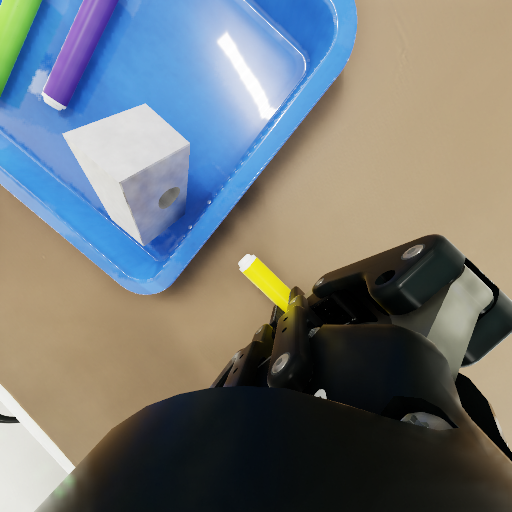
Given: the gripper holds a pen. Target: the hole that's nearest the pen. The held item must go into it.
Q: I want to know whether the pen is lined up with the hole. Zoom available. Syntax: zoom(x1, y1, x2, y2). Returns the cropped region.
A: zoom(120, 130, 340, 350)
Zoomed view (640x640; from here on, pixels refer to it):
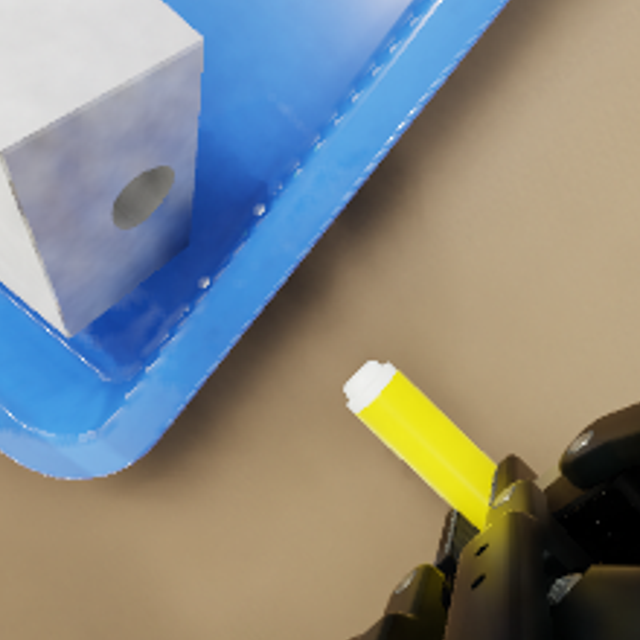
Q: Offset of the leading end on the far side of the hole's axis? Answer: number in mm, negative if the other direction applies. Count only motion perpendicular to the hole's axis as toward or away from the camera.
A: 0
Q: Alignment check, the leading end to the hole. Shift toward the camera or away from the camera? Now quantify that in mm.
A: 0 mm
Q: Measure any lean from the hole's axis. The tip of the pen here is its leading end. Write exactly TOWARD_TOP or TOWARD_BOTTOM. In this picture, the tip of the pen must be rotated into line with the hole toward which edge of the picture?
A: TOWARD_BOTTOM
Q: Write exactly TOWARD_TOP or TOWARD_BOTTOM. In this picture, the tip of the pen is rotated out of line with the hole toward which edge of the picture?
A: TOWARD_TOP
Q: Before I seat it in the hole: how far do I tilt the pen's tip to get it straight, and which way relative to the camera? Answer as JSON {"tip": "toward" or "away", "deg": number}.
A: {"tip": "away", "deg": 3}
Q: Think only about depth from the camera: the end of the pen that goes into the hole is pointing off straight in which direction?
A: Toward the camera
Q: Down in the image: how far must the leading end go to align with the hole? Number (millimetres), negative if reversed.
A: +2
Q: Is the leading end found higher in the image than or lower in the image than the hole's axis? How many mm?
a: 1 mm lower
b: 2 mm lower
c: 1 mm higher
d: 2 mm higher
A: d
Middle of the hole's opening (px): (143, 198)
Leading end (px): (356, 374)
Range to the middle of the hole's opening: 15.8 cm
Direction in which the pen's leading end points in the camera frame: [-0.72, -0.69, -0.11]
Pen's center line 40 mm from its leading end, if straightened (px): (476, 478)
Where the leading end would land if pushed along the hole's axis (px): (147, 192)
